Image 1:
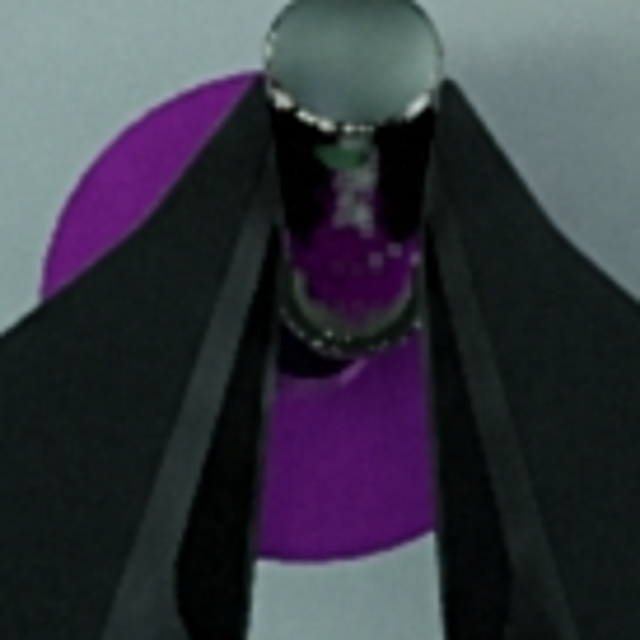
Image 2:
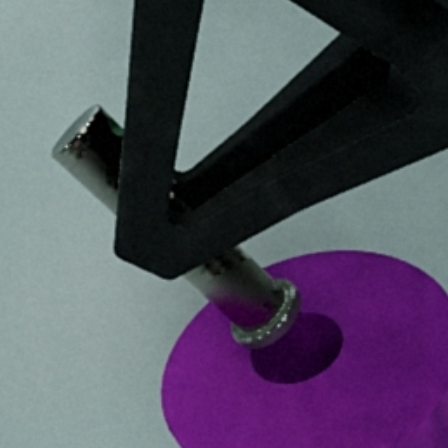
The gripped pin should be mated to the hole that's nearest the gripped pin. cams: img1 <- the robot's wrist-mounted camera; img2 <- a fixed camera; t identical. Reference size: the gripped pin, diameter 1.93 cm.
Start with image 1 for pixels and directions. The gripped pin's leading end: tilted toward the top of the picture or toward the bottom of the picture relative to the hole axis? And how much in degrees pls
down, 17.4°
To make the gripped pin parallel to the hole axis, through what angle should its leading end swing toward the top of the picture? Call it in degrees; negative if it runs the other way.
17.4
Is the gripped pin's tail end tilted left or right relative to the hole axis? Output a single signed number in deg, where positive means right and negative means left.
1.1
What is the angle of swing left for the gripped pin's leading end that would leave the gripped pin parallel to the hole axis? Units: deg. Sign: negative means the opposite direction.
-1.1
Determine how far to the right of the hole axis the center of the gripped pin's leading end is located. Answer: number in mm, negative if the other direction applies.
8
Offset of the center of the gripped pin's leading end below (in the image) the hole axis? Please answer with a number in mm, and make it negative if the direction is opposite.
-4
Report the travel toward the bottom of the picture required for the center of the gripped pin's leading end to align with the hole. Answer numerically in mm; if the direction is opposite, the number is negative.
4
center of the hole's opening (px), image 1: (295, 317)
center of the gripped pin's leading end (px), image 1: (351, 292)
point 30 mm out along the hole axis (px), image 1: (275, 323)
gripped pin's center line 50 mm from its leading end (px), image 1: (352, 130)
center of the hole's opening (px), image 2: (295, 346)
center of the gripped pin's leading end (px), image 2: (269, 317)
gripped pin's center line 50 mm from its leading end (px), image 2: (125, 178)
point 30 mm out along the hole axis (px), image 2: (250, 250)
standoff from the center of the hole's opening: 5 mm
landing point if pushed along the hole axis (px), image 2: (276, 330)
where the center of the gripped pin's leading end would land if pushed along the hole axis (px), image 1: (352, 292)
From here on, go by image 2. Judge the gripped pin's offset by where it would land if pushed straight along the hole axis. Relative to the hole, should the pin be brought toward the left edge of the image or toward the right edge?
It should be brought toward the right edge.
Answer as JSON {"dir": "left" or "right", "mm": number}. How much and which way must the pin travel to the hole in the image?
{"dir": "right", "mm": 3}
